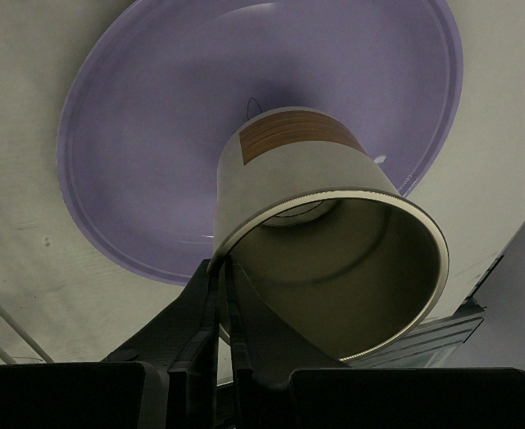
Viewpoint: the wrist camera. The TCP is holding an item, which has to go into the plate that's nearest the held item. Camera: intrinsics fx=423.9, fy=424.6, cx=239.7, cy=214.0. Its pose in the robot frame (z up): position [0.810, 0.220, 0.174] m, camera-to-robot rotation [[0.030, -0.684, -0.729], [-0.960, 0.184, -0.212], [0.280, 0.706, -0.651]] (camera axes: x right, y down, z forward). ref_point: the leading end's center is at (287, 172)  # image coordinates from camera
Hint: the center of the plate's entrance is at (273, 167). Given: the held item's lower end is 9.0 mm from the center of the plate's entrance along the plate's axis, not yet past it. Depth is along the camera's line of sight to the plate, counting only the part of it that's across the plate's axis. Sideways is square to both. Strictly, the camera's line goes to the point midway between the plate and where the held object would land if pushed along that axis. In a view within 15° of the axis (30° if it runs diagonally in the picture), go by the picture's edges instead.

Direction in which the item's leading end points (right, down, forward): [-0.07, -0.57, 0.82]
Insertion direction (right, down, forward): [-0.28, -0.71, 0.65]
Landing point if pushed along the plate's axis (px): (280, 160)
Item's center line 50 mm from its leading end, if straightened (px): (331, 254)

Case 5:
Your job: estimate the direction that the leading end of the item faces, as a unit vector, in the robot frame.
[-0.20, -0.21, -0.96]

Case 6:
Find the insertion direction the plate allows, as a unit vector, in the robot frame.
[0.00, 0.00, -1.00]

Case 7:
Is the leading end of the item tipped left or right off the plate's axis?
Right

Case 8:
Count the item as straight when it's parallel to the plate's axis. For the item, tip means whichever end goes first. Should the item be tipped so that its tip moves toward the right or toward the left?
Its tip should move toward the left.

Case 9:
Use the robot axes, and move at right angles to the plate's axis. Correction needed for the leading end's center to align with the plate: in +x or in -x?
-x

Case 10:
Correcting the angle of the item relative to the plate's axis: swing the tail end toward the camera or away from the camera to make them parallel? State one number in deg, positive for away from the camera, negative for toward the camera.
+16.1

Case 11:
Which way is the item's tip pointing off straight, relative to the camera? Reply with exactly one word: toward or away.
away

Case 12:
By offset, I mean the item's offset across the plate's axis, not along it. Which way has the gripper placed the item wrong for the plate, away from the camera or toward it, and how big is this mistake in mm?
Toward the camera, 2 mm.

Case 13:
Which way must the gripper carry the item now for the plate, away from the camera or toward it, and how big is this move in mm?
Away from the camera, 2 mm.
